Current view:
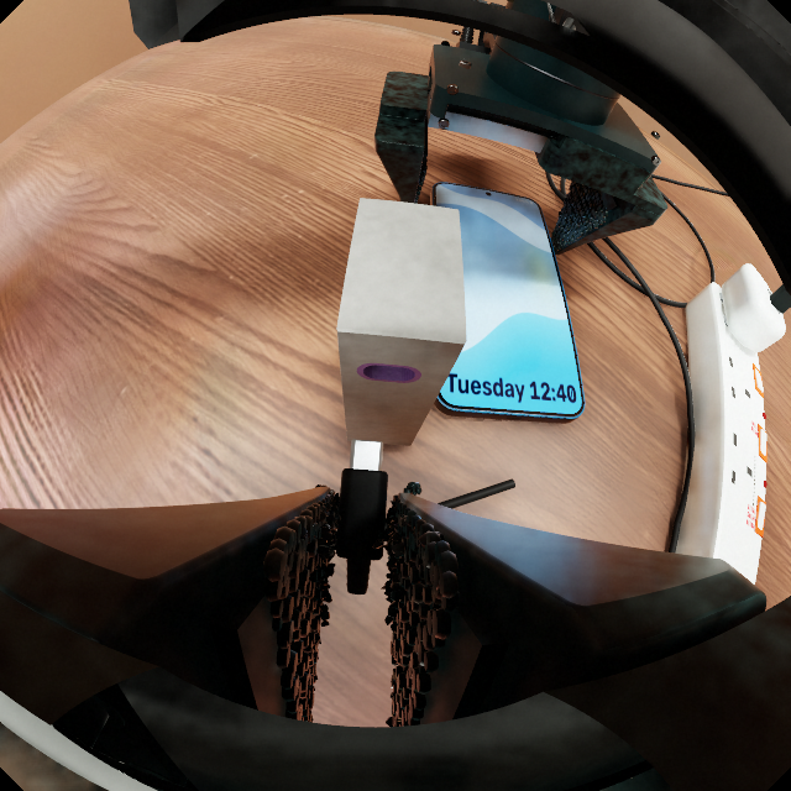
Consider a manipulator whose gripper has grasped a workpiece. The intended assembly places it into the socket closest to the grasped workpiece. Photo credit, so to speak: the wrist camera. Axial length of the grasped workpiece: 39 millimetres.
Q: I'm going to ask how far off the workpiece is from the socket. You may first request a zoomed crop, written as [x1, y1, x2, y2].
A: [210, 300, 530, 620]
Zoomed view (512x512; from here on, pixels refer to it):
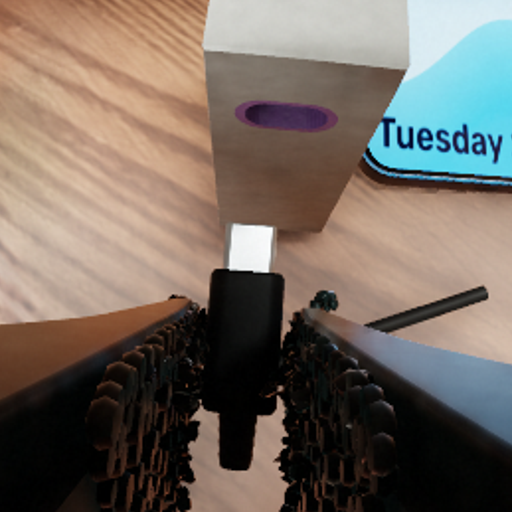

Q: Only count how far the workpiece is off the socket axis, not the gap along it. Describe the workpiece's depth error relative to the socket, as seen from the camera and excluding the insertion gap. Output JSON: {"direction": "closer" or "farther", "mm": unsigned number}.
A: {"direction": "farther", "mm": 8.6}

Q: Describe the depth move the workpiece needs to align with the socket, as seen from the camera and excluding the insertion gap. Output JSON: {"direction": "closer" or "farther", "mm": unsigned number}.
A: {"direction": "closer", "mm": 8.6}

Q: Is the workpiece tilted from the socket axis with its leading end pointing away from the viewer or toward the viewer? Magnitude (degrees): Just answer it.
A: toward, 6 degrees

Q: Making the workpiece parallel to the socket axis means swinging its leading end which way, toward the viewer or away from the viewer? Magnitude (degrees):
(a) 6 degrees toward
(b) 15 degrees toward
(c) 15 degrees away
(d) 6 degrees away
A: d

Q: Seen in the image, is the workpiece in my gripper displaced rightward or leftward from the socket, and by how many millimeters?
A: Leftward, 4.1 mm

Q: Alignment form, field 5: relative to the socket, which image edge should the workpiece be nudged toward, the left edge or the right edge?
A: Right edge

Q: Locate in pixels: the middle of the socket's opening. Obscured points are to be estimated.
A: (286, 117)

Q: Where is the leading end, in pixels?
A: (251, 224)

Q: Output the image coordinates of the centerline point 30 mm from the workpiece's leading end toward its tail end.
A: (238, 412)

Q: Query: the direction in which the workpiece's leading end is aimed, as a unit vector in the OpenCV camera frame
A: [0.06, -0.96, 0.29]

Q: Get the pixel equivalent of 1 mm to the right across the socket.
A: 6.4

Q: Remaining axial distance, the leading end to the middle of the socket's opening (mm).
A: 15.3 mm

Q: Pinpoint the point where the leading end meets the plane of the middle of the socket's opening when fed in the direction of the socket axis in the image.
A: (259, 137)

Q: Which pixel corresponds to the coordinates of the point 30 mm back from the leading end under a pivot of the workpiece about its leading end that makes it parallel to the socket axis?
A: (237, 414)
